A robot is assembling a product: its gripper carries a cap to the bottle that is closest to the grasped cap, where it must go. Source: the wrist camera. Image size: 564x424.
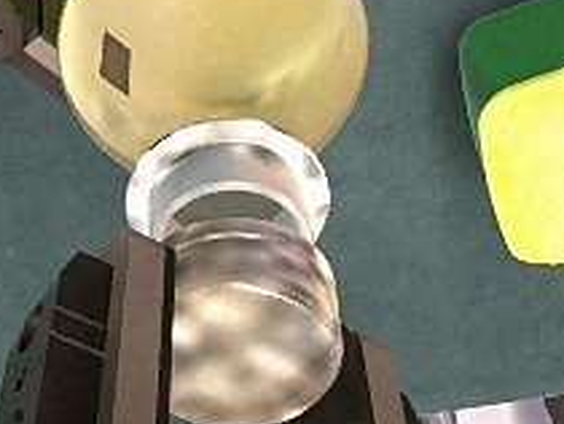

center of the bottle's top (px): (231, 250)
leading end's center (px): (233, 295)
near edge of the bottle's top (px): (224, 182)
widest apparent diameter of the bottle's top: 168 px
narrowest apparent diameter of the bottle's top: 129 px
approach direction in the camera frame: [0.01, -0.52, 0.86]
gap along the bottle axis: 11.8 mm
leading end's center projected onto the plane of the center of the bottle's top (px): (227, 241)
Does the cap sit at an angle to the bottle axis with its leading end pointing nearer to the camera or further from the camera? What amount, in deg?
0 deg
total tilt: 1 deg
